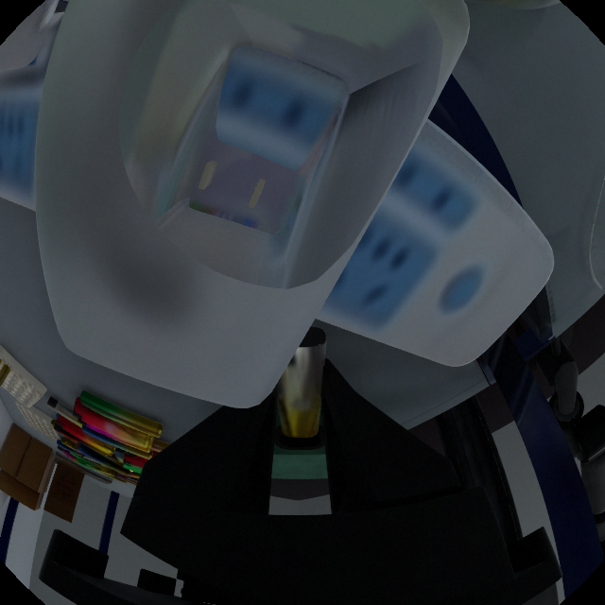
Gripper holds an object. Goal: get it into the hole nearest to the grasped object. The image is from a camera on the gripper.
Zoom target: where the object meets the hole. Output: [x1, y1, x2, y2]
[240, 350, 380, 490]
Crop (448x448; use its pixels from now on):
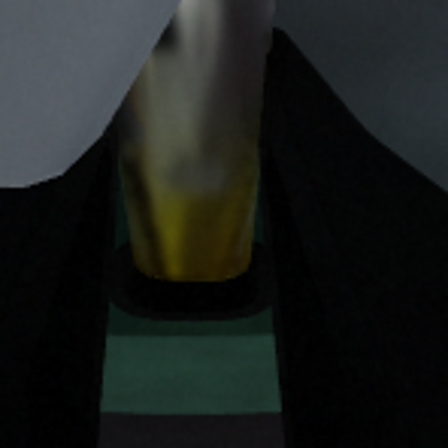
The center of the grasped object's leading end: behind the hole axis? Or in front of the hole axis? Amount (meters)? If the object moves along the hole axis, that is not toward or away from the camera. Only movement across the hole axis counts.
Behind, 0.003 m
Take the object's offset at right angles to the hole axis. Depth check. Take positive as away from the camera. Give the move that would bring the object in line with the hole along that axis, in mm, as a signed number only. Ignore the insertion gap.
-3
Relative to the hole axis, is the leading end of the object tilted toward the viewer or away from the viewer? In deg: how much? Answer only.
Away, 0.4 degrees
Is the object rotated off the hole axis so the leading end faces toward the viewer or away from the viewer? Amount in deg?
Away, 0.4 degrees
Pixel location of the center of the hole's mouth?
(192, 277)
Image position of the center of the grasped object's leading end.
(192, 259)
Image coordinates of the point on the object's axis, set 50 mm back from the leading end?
(188, 109)
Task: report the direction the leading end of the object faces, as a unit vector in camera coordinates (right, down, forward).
[0.01, 0.78, 0.62]
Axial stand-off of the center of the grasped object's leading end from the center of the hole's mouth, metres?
0.002 m
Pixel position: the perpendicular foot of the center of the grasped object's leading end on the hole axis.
(191, 272)
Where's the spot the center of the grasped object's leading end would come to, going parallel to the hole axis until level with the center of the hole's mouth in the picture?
(192, 264)
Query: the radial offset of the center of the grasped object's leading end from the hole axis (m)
0.003 m
